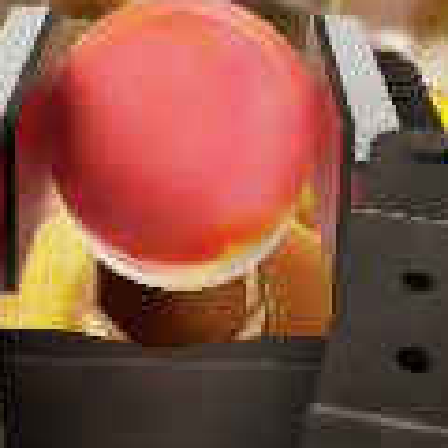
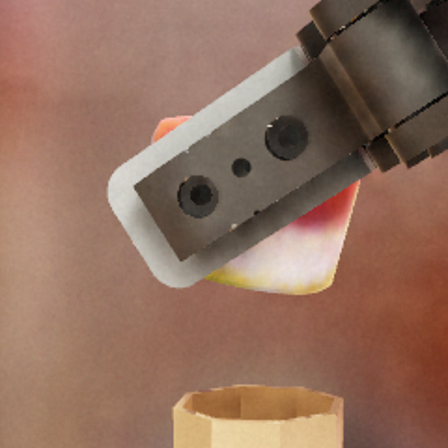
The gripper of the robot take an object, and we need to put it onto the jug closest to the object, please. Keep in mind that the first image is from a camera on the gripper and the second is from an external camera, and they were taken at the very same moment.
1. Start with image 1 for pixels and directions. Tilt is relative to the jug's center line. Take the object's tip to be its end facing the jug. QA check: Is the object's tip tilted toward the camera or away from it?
The tip is tilted 15° away from the camera.
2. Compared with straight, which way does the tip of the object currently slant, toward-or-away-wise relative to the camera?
Away from the camera
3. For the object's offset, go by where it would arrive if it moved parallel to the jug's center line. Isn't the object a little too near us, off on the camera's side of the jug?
No
